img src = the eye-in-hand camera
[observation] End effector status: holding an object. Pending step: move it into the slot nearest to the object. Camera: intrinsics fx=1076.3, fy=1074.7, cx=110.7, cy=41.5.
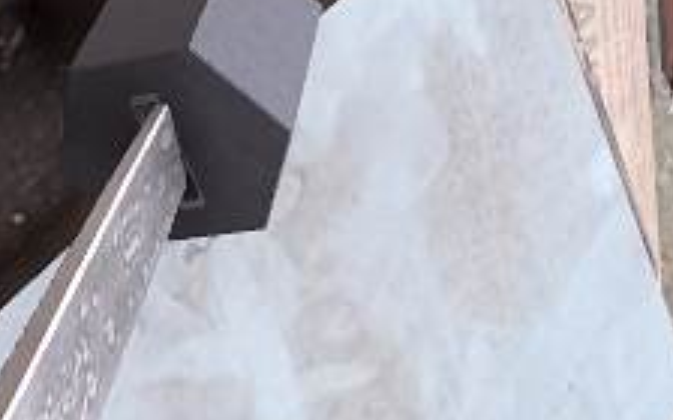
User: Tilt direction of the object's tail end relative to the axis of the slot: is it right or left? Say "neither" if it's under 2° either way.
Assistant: left
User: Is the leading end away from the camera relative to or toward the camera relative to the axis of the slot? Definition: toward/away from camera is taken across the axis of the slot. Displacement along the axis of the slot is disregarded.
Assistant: toward
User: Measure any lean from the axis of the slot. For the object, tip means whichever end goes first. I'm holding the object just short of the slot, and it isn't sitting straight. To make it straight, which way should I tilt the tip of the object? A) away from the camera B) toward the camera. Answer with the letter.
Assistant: A
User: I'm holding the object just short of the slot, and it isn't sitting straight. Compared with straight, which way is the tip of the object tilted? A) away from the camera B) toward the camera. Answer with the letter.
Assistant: B
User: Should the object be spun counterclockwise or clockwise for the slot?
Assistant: Counterclockwise
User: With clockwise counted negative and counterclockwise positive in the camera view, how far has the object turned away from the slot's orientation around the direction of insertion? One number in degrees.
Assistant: -11.0°
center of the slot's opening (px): (168, 153)
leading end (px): (170, 145)
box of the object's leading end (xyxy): [152, 103, 187, 185]
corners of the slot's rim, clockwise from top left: (133, 105), (157, 100), (201, 198), (178, 202)
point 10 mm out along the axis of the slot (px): (155, 184)
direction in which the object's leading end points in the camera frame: [0.33, -0.56, 0.76]
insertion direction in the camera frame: [0.27, -0.52, 0.81]
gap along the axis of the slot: 5 mm
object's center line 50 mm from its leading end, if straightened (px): (95, 341)
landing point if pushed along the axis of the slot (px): (176, 129)
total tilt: 4.7°
